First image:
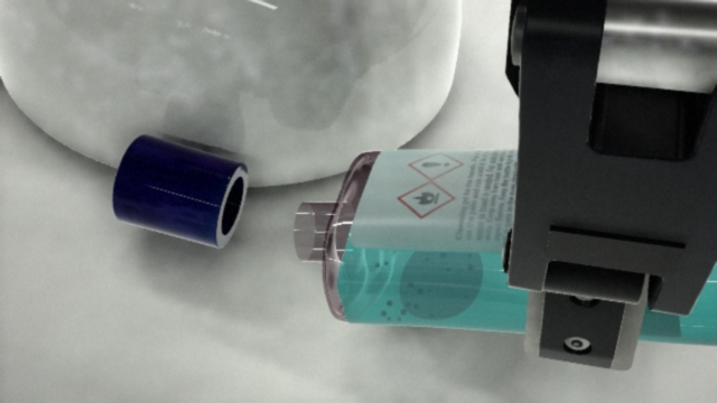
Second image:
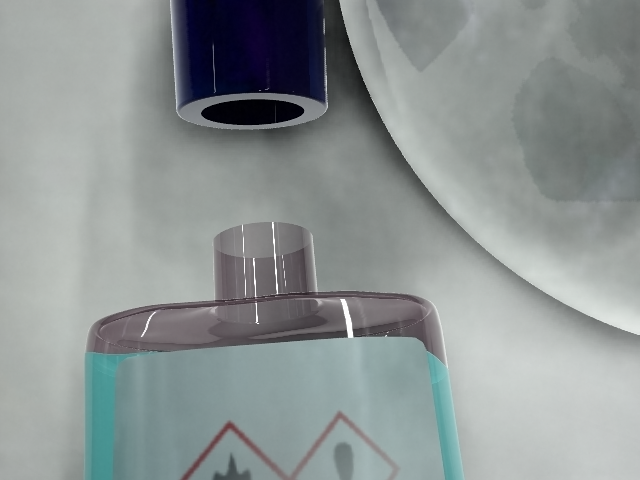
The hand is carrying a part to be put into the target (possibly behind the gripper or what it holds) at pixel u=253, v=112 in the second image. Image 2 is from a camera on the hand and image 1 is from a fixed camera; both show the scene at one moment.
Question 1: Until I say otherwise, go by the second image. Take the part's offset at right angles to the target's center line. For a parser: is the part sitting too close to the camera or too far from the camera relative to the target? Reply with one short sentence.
It is too far from the camera.

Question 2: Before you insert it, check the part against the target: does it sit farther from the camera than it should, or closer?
Farther

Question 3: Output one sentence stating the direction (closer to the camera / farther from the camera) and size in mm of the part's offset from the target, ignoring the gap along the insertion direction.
The part is 2.6 mm farther from the camera.

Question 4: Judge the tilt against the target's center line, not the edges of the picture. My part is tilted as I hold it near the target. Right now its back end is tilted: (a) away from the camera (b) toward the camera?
b

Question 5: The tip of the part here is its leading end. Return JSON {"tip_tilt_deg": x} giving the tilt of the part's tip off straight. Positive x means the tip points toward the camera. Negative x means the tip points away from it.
{"tip_tilt_deg": -17}

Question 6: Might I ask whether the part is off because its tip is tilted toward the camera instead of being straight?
No
